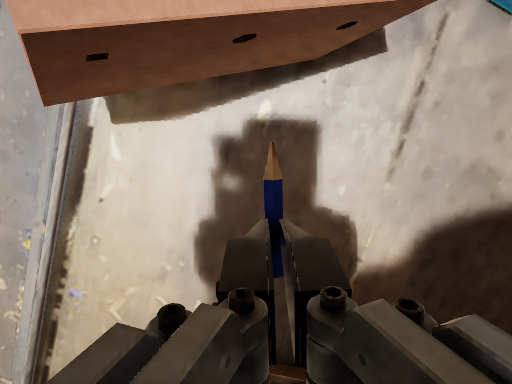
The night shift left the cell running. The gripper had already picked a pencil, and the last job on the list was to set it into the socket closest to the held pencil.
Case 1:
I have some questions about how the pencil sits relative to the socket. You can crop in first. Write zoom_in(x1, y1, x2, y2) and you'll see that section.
zoom_in(180, 0, 460, 280)
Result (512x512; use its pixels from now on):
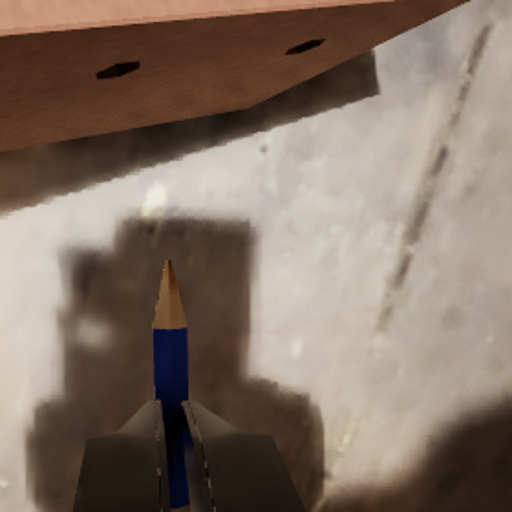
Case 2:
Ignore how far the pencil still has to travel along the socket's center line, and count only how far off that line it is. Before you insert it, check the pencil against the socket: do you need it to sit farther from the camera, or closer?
Closer
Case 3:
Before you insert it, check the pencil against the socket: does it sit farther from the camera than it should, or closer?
Farther
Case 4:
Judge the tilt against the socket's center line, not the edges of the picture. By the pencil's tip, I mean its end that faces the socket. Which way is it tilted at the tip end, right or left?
right
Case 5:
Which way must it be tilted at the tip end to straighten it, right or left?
left
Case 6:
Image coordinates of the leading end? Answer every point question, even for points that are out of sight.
(168, 259)
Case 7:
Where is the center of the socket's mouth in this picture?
(118, 70)
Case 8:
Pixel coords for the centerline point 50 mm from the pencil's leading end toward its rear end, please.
(173, 492)
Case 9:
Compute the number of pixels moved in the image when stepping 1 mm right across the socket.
5.7
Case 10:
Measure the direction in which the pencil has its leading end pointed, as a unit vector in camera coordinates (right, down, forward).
[-0.03, -0.98, -0.21]
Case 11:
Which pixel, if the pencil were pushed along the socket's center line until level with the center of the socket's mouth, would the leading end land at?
(123, 82)
